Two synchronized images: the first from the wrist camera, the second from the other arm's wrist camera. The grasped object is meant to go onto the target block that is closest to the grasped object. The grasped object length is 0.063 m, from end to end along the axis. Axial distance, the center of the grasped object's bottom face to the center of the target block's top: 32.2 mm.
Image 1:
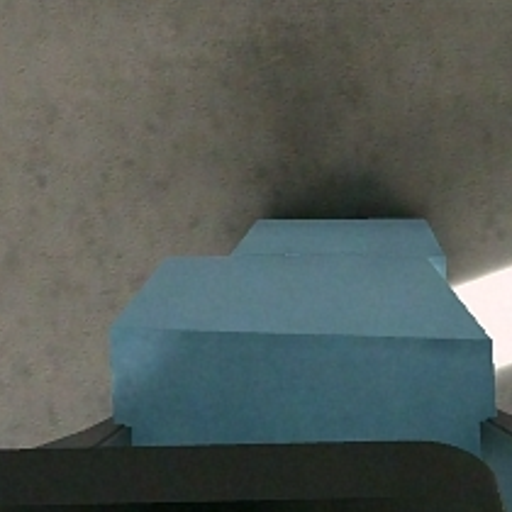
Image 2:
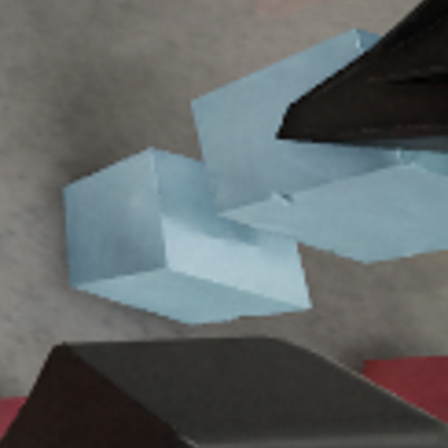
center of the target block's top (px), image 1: (340, 373)
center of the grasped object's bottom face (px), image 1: (298, 384)
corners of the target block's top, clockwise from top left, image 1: (229, 253), (446, 251), (456, 499), (234, 494)
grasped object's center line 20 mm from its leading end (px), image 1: (299, 418)
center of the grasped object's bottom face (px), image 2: (272, 177)
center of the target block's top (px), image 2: (227, 223)
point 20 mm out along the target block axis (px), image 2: (270, 210)
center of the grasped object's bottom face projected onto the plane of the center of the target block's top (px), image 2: (203, 200)
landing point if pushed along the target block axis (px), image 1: (307, 339)
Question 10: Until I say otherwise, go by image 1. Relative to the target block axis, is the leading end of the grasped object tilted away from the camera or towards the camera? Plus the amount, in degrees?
2.1 degrees away
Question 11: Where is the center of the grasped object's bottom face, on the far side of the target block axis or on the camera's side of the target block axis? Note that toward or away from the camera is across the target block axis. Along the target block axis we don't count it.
camera's side
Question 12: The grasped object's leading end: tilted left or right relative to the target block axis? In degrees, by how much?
4.6 degrees left
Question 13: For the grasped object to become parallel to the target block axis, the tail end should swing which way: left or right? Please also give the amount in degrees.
4.6 degrees left
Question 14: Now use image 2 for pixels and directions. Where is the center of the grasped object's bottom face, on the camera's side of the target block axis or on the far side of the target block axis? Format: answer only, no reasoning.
camera's side
